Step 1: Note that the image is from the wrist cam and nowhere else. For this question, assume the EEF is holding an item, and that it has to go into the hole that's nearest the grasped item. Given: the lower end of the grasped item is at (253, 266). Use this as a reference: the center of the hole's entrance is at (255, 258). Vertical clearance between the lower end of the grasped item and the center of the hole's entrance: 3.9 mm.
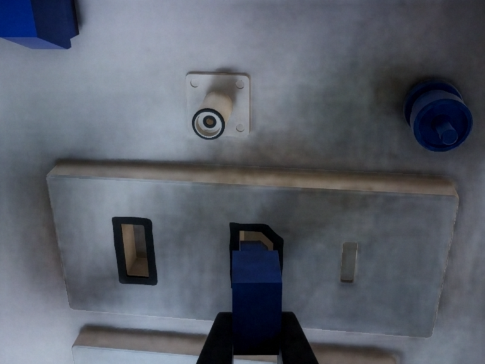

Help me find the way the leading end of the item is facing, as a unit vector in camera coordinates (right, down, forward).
[-0.01, -0.35, 0.94]
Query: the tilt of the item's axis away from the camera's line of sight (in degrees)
29
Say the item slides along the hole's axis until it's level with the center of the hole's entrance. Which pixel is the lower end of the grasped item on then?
(255, 258)
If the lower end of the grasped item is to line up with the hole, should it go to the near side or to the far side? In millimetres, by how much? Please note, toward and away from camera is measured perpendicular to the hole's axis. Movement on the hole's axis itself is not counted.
0.2 mm to the near side
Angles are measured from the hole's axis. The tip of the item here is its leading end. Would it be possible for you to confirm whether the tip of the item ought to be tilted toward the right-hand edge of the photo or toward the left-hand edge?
It ought to be tilted toward the right-hand edge.
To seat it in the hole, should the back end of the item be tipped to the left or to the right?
left
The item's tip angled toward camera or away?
away
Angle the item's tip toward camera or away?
toward
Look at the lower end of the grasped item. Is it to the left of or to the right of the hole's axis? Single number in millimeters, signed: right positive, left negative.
-0.2
